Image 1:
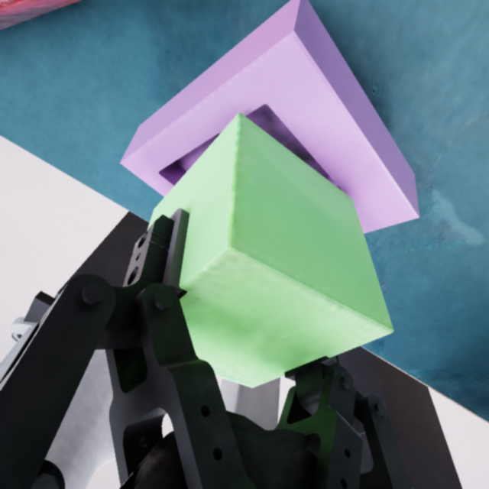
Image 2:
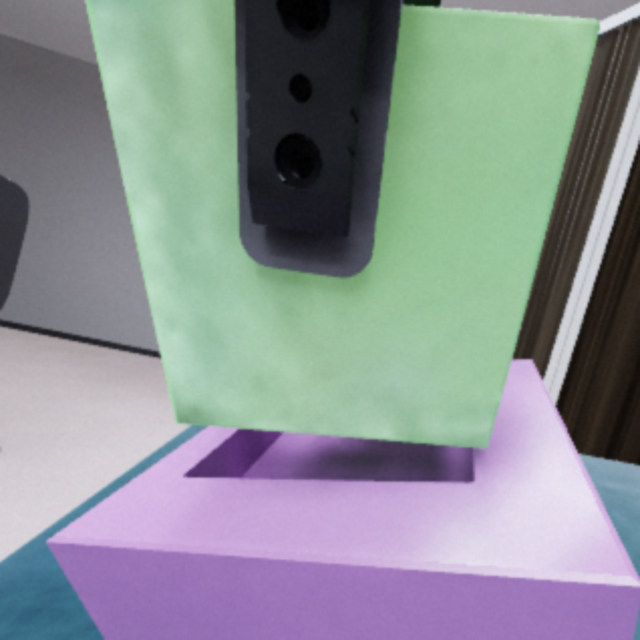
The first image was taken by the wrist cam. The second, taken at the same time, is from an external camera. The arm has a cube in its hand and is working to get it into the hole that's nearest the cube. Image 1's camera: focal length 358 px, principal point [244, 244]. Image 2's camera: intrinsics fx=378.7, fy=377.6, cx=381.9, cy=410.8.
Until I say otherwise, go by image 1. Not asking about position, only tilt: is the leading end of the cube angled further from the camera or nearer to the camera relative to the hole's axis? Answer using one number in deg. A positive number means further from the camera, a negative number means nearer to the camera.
9
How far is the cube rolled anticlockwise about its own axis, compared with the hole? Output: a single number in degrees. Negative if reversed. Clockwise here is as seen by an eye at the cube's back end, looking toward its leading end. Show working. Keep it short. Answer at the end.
Across its leading end, its midline runs from [191, 165] to [299, 236]
Matched to the hole, that would run from [200, 157] to [290, 241]
So it's rolled about 10° anticlockwise
So: 10
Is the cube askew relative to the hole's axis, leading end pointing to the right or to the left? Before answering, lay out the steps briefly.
Leading end at [250, 204]
50 mm back along its center line: [246, 289]
If it were straight, that would be at [229, 296]
The difference has a component of 14.2 px to the right
At about 2.51 px/mm, that's 14.2 / 2.51 = 5.7 mm
Its back end leans asin(5.7 / 50) = 7° that way, so its leading end points to the left
So: left
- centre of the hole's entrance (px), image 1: [254, 189]
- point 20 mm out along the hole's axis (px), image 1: [247, 220]
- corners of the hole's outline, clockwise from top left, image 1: [157, 172], [268, 100], [355, 206], [246, 243]
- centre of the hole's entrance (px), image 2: [353, 415]
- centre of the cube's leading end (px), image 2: [347, 384]
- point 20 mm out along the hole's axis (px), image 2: [342, 352]
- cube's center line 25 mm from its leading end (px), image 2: [350, 298]
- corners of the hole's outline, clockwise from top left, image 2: [176, 477], [294, 382], [473, 373], [473, 483]
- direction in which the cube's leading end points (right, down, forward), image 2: [-0.07, 0.91, 0.41]
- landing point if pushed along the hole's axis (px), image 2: [352, 415]
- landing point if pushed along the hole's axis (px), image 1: [253, 188]
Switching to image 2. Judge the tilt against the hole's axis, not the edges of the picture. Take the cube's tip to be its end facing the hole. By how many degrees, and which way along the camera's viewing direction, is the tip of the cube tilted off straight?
3° away from the camera
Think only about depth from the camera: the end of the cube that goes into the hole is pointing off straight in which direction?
Away from the camera
